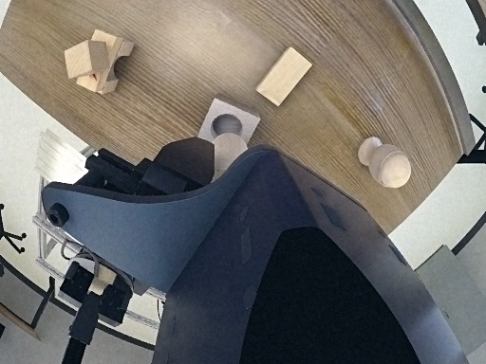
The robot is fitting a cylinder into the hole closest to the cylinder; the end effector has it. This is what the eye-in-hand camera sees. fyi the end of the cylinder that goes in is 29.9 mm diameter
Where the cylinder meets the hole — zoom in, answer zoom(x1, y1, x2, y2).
zoom(170, 80, 280, 190)
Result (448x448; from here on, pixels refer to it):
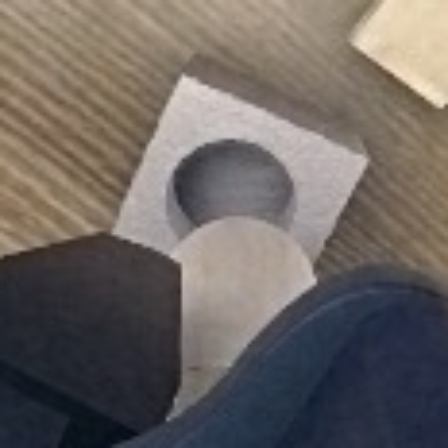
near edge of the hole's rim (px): (236, 139)
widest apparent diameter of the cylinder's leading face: 154 px
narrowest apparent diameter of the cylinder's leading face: 148 px
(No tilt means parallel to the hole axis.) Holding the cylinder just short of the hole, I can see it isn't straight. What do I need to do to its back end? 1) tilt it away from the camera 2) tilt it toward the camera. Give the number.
1
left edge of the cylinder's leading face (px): (161, 286)
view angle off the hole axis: 16°
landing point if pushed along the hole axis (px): (242, 229)
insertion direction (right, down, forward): [-0.04, -0.50, 0.87]
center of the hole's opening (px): (230, 203)
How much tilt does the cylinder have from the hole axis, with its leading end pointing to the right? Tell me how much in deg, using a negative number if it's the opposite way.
-1
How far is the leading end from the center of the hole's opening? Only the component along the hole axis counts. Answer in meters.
Hard to tell at this size: probably 0.0360 to 0.0580 m. A closer look would settle it.
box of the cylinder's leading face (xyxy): [161, 217, 315, 366]
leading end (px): (238, 293)
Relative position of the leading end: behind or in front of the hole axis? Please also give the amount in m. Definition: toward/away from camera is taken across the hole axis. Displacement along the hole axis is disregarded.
0.0062 m behind
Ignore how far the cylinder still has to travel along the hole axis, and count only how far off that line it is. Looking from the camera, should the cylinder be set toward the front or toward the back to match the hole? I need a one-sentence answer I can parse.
It should be set toward the front.
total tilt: 9°
